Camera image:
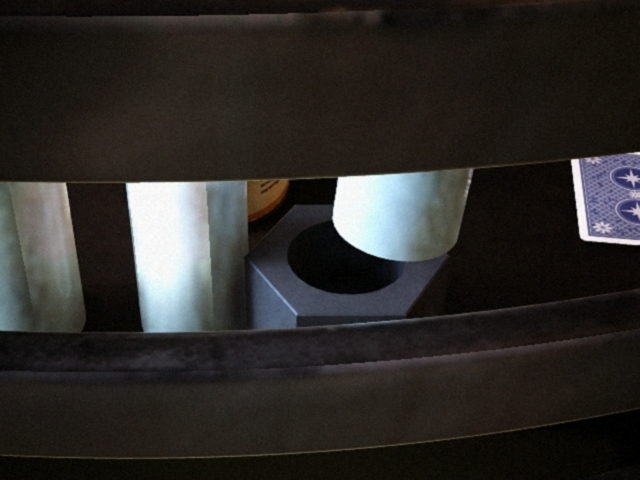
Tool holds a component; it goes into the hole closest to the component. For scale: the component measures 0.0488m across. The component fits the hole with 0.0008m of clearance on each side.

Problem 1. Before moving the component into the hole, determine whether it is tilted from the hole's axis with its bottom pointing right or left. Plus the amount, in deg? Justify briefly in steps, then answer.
Bottom at (395, 223)
20 mm back along its center line: (404, 179)
If it were straight, that would be at (398, 180)
The difference has a component of 5.3 px right
At about 2.68 px/mm, that's 5.3 / 2.68 = 2.0 mm
Its top leans asin(2.0 / 20) = 6° that way, so its bottom points left
Answer: Left, 6 degrees
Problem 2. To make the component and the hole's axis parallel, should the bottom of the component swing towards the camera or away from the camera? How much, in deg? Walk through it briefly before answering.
Bottom at (395, 223)
20 mm back along its center line: (404, 179)
If it were straight, that would be at (398, 180)
The difference has a component of 1.4 px away from the camera
At about 1.5 px/mm, that's 1.4 / 1.5 = 0.9 mm
Its top leans asin(0.9 / 20) = 3° that way, so its bottom points towards the camera
Answer: Away, 3 degrees
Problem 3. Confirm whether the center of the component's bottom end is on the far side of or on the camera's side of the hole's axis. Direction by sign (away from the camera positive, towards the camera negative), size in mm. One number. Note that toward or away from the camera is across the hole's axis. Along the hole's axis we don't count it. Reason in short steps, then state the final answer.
Bottom at (395, 223), hole at (347, 255)
Gap along the axis ≈ 31.7 mm
Pushed straight in, it lands at (390, 286)
Its miss has a component of 28.8 px towards the camera
Scale that way ≈ 1.53 px/mm
Offset = 28.8 / 1.53 = 18.8 mm
Answer: -18.8
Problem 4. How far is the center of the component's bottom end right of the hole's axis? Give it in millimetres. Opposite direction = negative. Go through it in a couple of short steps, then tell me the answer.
Bottom at (395, 223), hole at (347, 255)
Gap along the axis ≈ 31.7 mm
Pushed straight in, it lands at (390, 286)
Its miss has a component of 45.2 px right
Scale that way ≈ 2.44 px/mm
Offset = 45.2 / 2.44 = 18.5 mm
Answer: 18.5
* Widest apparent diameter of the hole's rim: 121 px
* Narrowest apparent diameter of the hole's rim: 74 px
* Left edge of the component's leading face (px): (332, 214)
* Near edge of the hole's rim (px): (344, 294)
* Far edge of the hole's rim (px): (350, 219)
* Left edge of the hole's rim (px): (287, 252)
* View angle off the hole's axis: 52 degrees
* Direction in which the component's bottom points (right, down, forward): [-0.12, 0.81, 0.57]
